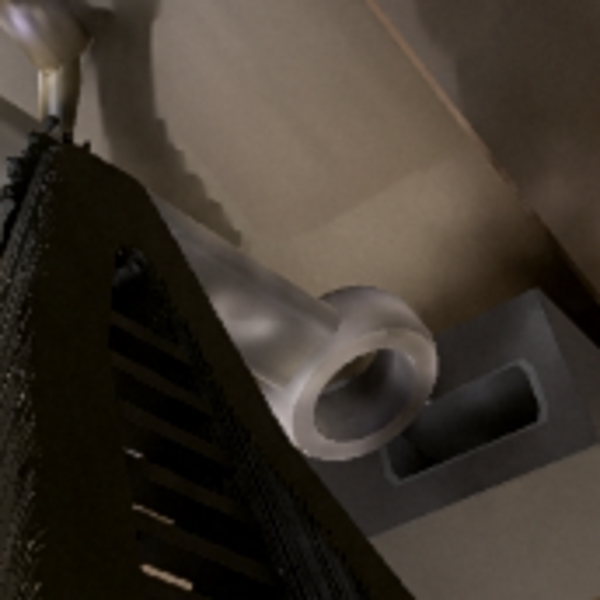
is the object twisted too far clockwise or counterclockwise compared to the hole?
counterclockwise

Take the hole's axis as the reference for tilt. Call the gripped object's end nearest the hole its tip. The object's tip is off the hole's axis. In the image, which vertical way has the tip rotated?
Up

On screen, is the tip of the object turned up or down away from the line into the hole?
up

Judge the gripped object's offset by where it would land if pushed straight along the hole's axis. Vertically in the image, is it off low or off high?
Low

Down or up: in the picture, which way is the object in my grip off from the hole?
down

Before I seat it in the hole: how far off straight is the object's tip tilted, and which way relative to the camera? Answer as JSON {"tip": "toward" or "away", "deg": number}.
{"tip": "away", "deg": 3}

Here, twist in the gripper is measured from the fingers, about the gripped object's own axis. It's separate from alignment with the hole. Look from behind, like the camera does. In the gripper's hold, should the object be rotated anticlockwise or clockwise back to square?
It should be rotated clockwise by 19 degrees.

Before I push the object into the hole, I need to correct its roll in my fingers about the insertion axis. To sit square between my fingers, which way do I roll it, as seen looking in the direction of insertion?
Clockwise
